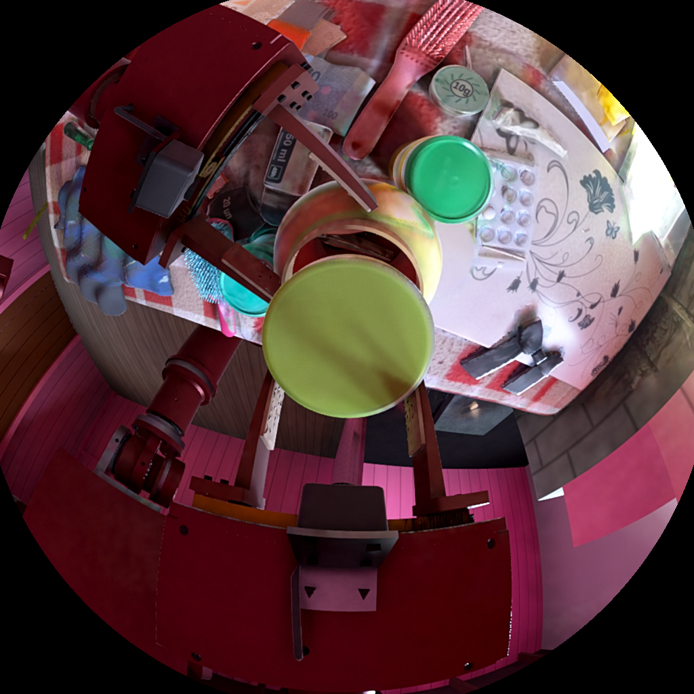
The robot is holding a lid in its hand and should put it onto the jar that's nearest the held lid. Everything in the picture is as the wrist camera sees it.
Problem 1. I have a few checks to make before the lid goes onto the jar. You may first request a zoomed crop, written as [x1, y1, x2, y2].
[210, 100, 530, 420]
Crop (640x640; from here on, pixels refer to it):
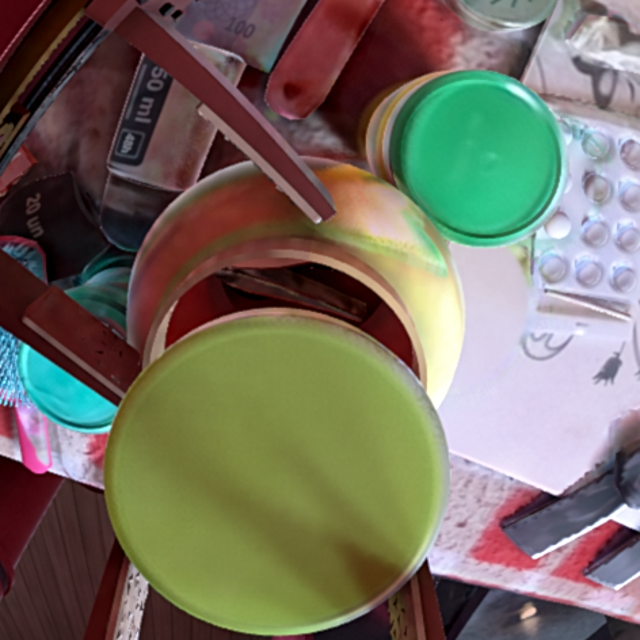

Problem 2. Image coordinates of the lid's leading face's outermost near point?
[300, 309]

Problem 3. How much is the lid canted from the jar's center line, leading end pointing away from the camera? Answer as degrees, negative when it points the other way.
+17

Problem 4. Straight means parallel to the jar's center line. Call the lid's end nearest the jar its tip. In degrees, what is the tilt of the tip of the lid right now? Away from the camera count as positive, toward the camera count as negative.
+17°

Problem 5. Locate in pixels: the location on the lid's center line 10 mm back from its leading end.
[276, 487]

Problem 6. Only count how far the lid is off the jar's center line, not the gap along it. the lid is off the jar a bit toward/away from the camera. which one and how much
away, 14.4 mm

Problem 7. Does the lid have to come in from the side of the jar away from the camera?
Yes

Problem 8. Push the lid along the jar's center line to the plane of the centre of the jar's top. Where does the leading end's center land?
[282, 435]

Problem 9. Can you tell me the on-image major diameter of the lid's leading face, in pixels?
315

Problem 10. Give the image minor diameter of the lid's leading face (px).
293

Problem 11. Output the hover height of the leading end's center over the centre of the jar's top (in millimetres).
16.7

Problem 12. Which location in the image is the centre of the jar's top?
[282, 391]

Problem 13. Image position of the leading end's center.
[277, 472]

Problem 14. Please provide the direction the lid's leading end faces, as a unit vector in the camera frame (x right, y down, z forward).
[0.01, -0.41, 0.91]
